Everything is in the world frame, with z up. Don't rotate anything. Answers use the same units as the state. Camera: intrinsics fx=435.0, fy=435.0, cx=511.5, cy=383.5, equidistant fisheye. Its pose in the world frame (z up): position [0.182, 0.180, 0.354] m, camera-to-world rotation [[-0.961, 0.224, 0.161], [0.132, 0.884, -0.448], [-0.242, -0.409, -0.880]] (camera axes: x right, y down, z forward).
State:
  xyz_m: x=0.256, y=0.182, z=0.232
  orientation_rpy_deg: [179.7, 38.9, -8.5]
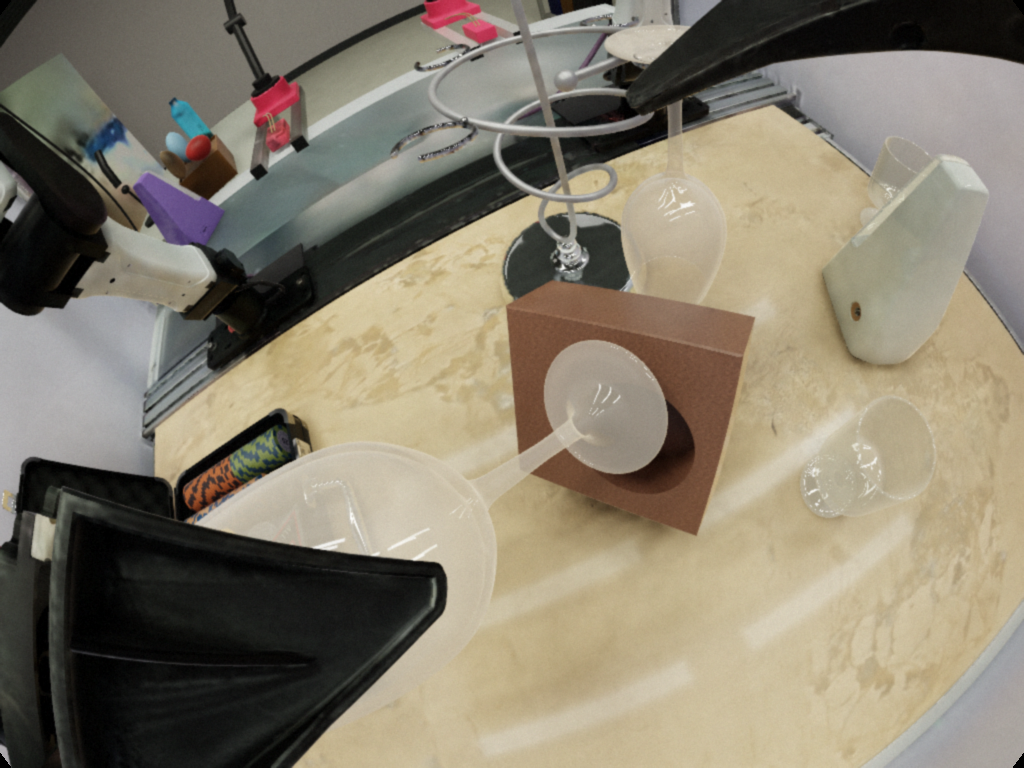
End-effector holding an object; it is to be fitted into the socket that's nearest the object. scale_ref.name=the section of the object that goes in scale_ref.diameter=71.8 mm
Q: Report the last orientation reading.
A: [179.7, 38.9, -8.5]
